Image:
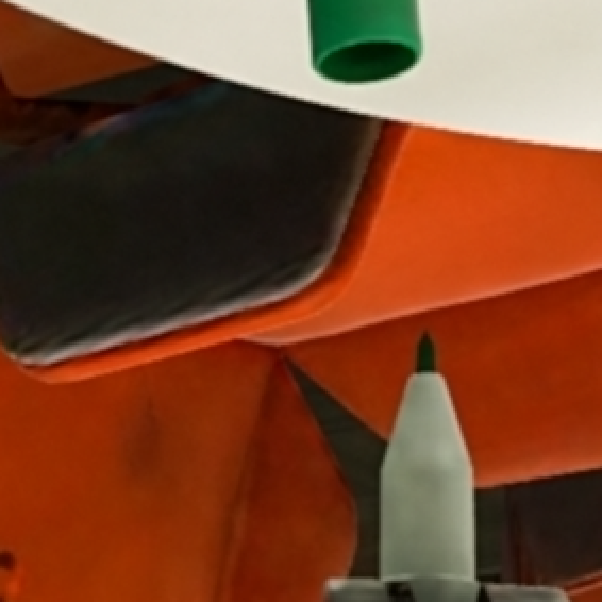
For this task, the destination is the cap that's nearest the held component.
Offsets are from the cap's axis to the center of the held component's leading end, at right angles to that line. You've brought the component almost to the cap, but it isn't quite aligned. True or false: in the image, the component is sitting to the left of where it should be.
False
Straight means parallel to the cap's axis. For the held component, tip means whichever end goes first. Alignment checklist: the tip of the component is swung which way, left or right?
right
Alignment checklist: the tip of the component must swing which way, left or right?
left
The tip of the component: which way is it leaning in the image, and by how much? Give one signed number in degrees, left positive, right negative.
-4°
